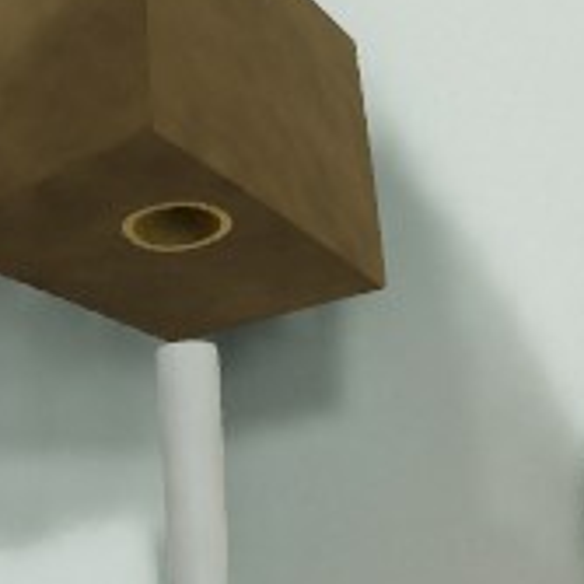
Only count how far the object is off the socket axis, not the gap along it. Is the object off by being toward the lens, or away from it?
Away from the lens, 4 mm.
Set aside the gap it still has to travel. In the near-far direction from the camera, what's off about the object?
It's too far from the camera.
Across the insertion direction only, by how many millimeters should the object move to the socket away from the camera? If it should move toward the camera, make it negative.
-4 mm
